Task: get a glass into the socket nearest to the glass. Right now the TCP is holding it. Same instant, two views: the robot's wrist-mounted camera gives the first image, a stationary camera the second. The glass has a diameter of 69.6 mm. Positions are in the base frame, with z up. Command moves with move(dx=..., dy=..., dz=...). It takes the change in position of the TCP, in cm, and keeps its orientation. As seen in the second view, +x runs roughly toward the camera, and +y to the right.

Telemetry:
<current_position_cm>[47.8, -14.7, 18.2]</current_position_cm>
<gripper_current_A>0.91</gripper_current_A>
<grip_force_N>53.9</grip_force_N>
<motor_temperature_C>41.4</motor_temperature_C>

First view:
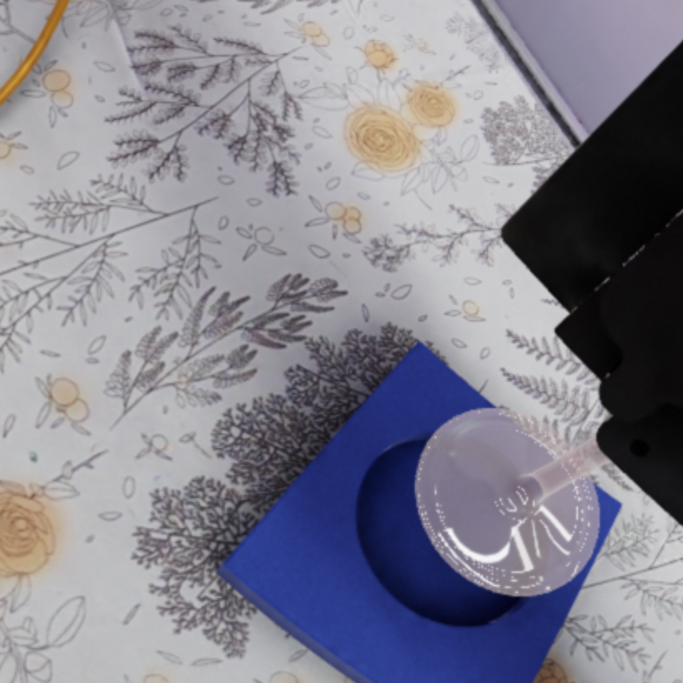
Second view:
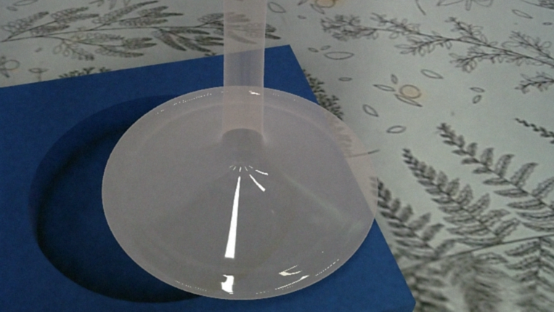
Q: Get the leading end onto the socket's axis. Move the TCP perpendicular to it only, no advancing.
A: move(dx=-0.4, dy=-2.0, dz=0.0)
